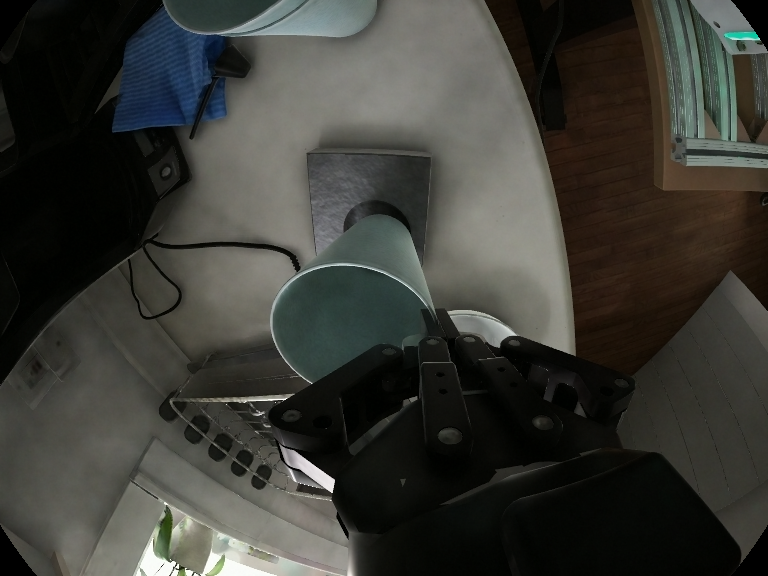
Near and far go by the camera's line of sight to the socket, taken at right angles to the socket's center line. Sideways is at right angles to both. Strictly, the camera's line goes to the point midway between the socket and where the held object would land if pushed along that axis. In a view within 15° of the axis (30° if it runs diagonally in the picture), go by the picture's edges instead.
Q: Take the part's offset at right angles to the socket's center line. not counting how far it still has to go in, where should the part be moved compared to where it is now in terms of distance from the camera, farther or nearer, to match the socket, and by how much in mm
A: nearer, 6.6 mm
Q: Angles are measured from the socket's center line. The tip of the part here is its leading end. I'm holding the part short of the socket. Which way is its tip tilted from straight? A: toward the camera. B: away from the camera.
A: B
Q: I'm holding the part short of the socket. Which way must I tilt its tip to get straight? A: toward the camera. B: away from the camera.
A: A
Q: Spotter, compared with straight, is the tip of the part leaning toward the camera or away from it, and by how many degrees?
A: Away from the camera, 7°
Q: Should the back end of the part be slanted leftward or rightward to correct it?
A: It should be slanted leftward.
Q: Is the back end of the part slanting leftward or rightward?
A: It slants rightward.
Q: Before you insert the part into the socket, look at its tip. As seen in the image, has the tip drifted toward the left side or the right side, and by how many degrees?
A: The left side, 3 degrees
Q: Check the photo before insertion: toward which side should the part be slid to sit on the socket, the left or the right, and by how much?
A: The left, 7.2 mm
